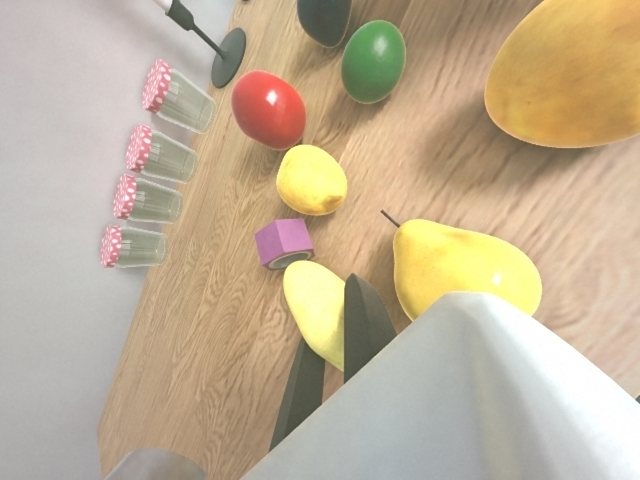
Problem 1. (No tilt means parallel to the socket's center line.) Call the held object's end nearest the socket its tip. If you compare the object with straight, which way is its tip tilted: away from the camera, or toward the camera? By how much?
Away from the camera, 10 degrees
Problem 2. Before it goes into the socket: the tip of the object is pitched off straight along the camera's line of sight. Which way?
Away from the lens
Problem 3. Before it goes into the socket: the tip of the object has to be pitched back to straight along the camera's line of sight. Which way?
Toward the lens
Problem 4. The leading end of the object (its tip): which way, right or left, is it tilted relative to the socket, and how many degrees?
Left, 22°
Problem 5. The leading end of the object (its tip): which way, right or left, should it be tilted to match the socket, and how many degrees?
Right, 22°
